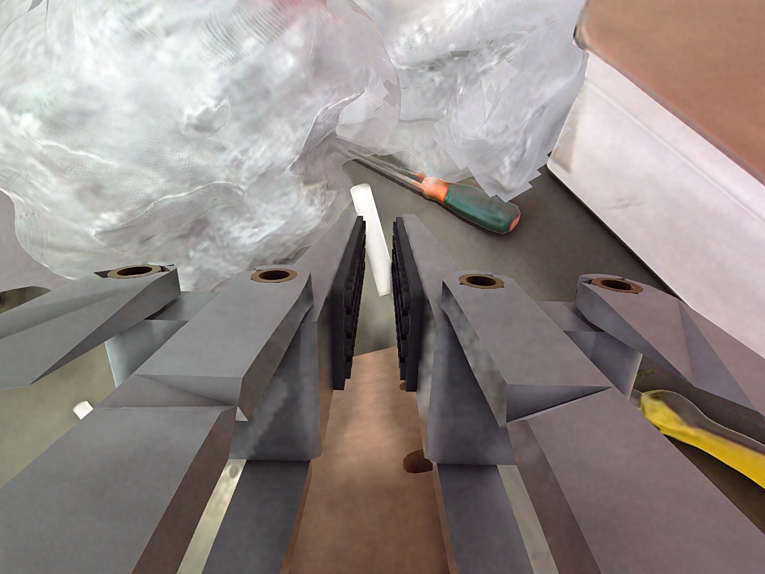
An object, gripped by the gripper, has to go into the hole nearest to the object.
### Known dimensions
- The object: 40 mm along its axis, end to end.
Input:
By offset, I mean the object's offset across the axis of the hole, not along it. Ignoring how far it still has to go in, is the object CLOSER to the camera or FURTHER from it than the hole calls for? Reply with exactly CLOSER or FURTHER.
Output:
CLOSER

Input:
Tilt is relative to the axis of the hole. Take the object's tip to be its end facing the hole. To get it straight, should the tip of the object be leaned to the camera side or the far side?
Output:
Lean it 8° to the far side.

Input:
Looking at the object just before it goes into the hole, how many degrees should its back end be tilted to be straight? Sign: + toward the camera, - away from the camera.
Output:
+8°
